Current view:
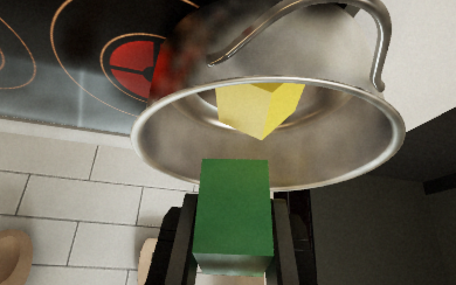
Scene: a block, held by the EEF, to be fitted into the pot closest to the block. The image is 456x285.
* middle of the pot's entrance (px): (258, 159)
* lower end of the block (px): (234, 181)
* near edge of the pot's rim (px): (267, 84)
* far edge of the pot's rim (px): (254, 190)
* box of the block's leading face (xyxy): [202, 158, 268, 199]
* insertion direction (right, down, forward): [0.05, -0.93, 0.37]
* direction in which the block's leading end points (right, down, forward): [0.05, -0.83, 0.55]
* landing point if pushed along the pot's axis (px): (235, 155)
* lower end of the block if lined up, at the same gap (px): (258, 185)
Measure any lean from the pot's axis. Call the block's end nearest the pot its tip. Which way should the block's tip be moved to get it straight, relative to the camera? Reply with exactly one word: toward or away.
toward
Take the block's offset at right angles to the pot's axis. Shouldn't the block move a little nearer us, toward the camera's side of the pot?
No
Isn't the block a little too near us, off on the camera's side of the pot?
Yes
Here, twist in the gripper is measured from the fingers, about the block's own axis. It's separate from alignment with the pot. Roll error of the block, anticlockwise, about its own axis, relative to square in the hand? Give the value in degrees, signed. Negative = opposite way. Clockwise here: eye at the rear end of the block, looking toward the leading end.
2
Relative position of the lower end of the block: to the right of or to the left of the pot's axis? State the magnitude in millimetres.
left, 11.2 mm
